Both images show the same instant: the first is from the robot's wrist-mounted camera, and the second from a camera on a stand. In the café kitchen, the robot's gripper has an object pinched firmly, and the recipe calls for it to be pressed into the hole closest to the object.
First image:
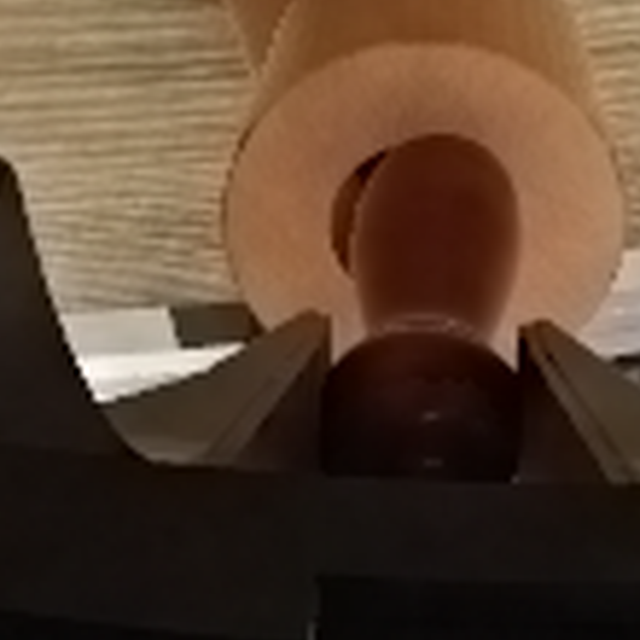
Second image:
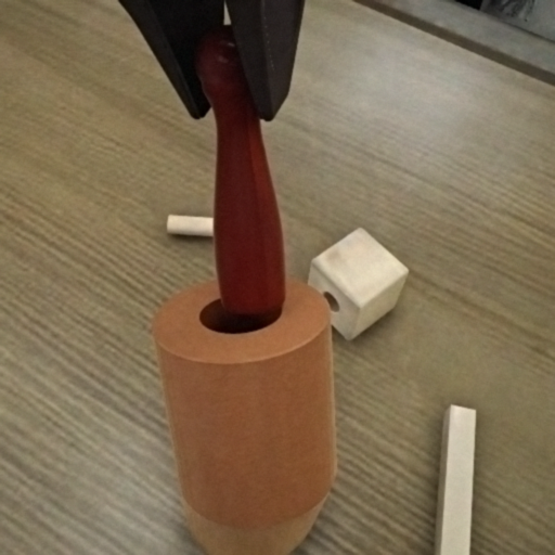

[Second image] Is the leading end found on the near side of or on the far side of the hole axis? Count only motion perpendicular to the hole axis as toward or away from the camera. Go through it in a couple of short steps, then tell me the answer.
The second image: leading end at x=253, y=302, hole at x=240, y=312
The first image: leading end at x=440, y=200, hole at x=424, y=228
Let g be the gap along the axis, d the offset away from the second image's camera, and s the offset to the right in the second image
s ≈ 3.9 mm
In the second image it looks 2.5 mm out along the axis: 0.88 g + 0.47 d - 0.01 s = 2.5
In the first image it looks -3.5 mm out along the axis: 0.4 g - 0.79 d - 0.47 s = -3.5
Solving: g = 1.4 mm, d = 2.8 mm
Answer: Far side
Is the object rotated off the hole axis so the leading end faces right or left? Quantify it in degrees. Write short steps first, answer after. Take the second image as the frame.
Leading end at x=253, y=302
50 mm back along its center line: x=238, y=118
If it were straight, that would be at x=235, y=120
The difference has a component of 2.4 px right
At about 4.08 px/mm, that's 2.4 / 4.08 = 0.6 mm
Its back end leans asin(0.6 / 50) = 1° that way, so its leading end points left
Answer: Left, 1°
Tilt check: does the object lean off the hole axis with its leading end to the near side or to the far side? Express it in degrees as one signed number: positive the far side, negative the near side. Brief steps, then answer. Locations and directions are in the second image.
If it were straight, the object would be seen about 63° from end-on
It's seen about 66° from end-on
Its back end leans 66 - 63 = 3° to the far side, so its leading end points to the near side
Answer: -3
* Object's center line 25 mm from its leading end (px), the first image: x=435, y=274
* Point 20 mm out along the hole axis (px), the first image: x=421, y=296
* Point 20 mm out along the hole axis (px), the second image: x=233, y=244
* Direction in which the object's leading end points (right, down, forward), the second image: [0.06, 0.92, 0.38]
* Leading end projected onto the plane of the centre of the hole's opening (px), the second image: x=254, y=306
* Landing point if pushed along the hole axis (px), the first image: x=440, y=195
